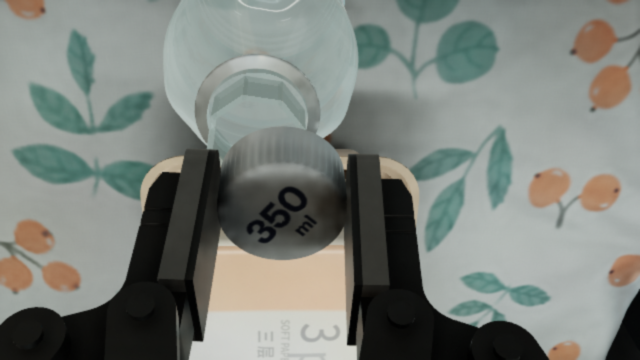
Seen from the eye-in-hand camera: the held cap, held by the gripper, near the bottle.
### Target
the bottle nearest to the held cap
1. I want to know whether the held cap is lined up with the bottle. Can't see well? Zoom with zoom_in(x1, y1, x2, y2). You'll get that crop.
zoom_in(120, 0, 380, 260)
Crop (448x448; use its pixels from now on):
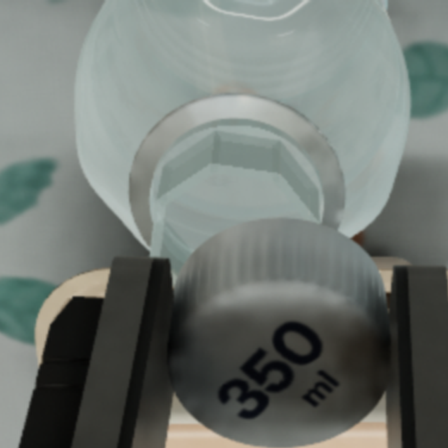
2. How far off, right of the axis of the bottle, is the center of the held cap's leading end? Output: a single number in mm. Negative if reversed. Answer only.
6.7
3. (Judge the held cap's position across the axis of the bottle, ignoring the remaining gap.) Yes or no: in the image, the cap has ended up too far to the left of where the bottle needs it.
No
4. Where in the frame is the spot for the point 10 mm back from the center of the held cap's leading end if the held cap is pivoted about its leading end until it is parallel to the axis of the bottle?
(279, 342)
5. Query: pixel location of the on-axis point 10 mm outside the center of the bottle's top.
(231, 277)
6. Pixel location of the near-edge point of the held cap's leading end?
(285, 216)
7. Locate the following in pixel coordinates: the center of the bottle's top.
(234, 241)
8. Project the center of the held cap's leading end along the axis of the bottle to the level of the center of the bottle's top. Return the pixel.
(280, 284)
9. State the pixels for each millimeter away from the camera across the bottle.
6.3
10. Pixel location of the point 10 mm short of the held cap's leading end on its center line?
(280, 351)
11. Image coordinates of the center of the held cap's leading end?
(280, 303)
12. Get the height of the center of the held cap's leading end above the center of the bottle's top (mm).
5.4 mm
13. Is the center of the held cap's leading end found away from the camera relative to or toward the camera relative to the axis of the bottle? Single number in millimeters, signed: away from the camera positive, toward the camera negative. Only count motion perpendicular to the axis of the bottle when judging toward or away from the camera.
6.6
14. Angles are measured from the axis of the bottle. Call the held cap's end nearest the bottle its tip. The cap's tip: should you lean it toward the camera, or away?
away
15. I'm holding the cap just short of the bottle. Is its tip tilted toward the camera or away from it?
Toward the camera.
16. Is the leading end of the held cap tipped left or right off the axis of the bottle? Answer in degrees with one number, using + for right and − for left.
-1
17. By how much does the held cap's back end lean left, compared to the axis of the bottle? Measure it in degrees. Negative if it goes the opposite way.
-1
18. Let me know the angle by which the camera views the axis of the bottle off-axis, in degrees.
28 degrees
